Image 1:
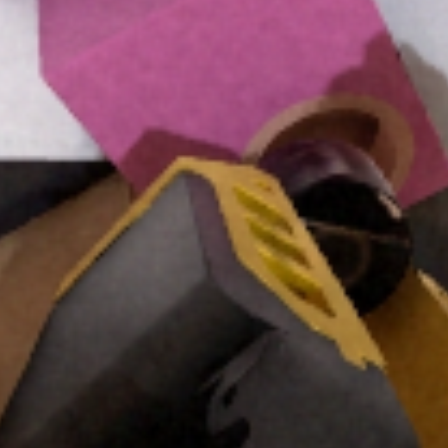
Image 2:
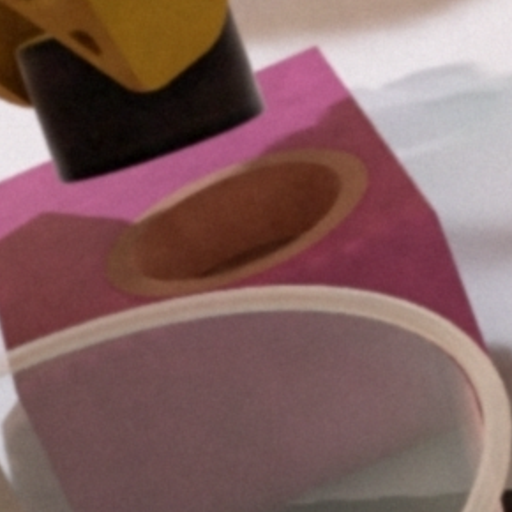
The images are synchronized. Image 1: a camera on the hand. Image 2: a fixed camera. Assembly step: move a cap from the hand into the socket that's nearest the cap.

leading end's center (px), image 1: [312, 207]
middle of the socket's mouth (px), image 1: [326, 168]
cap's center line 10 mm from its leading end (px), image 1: [322, 231]
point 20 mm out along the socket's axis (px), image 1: [354, 234]
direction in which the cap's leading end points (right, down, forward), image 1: [-0.13, -0.38, 0.91]
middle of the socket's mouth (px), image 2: [235, 220]
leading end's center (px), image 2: [163, 145]
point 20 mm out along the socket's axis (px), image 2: [183, 95]
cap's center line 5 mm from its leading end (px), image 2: [151, 112]
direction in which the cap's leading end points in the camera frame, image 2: [0.33, 0.92, 0.19]
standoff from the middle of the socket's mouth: 12.7 mm
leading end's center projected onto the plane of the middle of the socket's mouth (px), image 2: [195, 223]
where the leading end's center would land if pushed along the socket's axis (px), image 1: [296, 166]

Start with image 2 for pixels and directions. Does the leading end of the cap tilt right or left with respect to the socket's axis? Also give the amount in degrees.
3 degrees left

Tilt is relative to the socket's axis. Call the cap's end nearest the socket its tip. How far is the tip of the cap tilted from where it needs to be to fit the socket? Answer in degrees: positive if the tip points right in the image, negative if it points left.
-3°

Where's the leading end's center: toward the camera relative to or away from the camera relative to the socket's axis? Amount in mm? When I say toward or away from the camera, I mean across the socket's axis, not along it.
4.5 mm away

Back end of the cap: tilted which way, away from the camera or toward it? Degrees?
Away from the camera, 16°

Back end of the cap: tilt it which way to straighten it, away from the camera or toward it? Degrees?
Toward the camera, 16°
